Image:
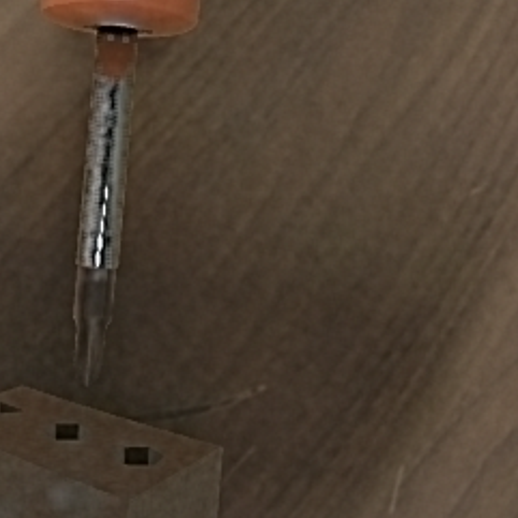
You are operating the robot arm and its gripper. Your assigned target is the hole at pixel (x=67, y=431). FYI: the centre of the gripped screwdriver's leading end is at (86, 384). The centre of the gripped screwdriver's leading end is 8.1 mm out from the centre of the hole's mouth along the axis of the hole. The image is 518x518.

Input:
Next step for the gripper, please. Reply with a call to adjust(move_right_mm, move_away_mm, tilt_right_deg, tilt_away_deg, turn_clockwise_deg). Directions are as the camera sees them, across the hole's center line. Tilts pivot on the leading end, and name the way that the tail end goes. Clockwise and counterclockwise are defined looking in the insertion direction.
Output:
adjust(-3.5, -5.7, -4, -5, 0)
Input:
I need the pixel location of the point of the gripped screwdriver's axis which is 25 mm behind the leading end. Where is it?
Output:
(97, 263)
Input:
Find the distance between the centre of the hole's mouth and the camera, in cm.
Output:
16.8 cm
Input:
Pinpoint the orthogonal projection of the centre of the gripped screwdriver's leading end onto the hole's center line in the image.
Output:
(68, 394)
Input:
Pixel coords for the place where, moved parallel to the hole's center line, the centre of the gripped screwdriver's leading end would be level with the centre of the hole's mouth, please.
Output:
(85, 421)
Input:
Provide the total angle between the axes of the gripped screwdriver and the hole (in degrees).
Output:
6.5
